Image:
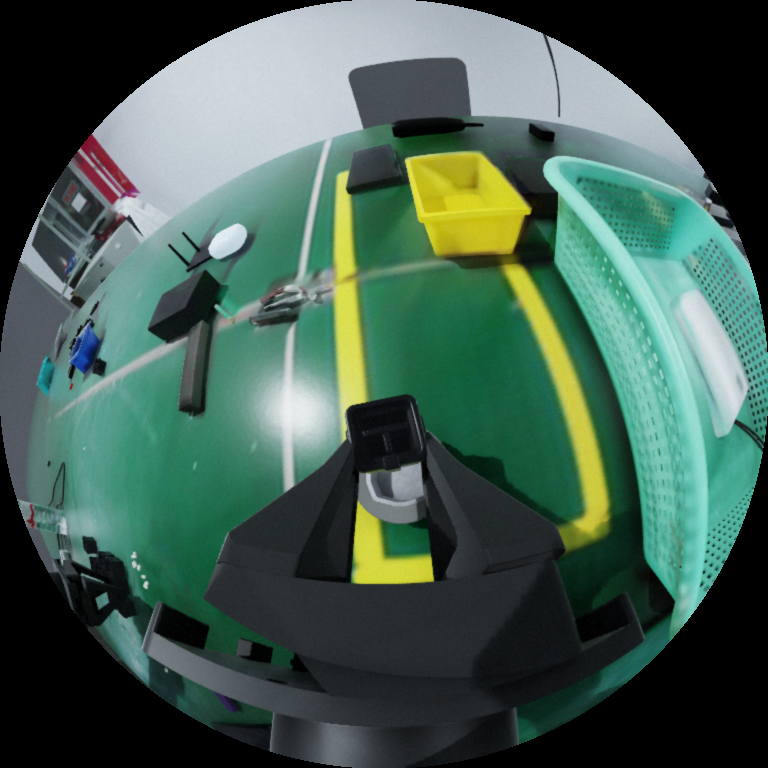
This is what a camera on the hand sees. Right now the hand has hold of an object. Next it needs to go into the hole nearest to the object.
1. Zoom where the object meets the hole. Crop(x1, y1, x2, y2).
crop(310, 360, 460, 510)
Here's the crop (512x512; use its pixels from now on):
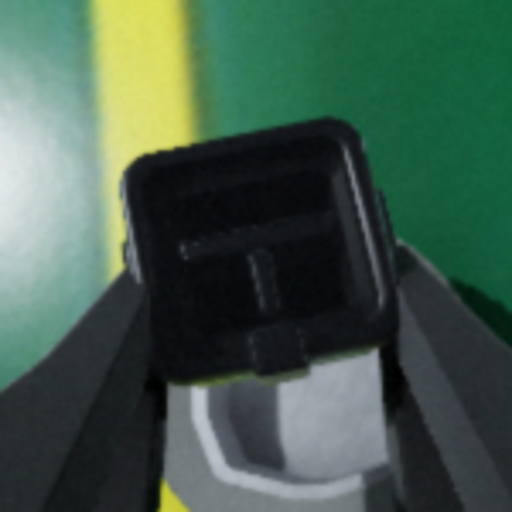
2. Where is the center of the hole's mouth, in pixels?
(306, 387)
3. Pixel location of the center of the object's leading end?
(267, 283)
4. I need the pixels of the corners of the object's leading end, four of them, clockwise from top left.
(156, 215), (342, 177), (383, 352), (187, 391)
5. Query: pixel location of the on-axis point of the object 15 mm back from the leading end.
(261, 260)
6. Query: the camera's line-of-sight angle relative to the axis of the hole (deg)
8
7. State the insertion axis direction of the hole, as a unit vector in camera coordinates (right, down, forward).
[0.20, 0.34, 0.92]
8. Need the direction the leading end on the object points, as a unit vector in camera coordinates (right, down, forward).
[0.06, 0.40, 0.91]
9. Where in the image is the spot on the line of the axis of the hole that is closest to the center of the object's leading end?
(271, 382)
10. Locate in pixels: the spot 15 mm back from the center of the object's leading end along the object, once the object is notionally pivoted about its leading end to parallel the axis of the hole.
(245, 267)
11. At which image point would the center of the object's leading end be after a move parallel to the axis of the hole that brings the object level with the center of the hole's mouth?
(301, 308)
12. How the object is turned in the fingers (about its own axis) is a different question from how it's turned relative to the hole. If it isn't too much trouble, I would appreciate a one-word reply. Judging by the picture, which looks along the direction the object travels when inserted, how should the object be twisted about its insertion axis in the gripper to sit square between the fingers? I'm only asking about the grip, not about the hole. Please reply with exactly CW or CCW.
CW
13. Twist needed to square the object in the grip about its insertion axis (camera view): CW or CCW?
CW
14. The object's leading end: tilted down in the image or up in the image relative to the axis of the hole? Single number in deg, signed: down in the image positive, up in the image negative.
3
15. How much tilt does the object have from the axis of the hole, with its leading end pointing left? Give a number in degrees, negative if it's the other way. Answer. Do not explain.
8
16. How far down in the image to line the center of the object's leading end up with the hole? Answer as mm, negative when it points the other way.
14
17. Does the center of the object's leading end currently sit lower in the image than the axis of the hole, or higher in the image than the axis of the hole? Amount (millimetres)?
14 mm higher
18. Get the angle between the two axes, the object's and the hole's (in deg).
8
